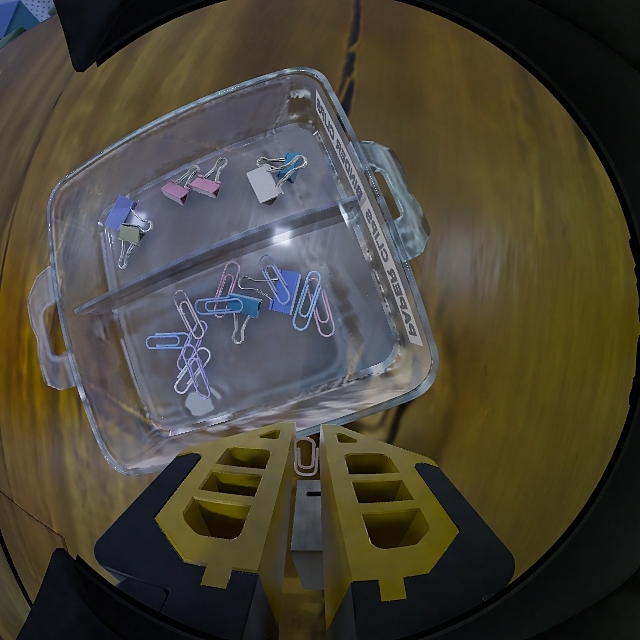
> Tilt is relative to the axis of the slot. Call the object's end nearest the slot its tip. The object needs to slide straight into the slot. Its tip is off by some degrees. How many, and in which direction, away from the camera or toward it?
18.5 degrees, away from the camera.
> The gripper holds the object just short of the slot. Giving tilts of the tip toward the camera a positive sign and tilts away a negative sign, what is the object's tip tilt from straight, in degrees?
-18.5°
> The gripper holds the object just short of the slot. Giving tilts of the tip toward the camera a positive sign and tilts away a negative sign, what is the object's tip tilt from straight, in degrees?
-18.5°
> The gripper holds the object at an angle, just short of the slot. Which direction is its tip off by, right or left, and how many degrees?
Left, 4.1 degrees
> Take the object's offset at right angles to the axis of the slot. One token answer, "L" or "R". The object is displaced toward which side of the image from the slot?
L
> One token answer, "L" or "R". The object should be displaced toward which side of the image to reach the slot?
R
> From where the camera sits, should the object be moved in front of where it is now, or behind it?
in front
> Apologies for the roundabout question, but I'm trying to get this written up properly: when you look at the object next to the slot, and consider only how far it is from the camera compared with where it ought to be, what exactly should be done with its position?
Move it closer to the camera
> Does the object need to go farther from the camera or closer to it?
Closer to the camera, by 8 mm.
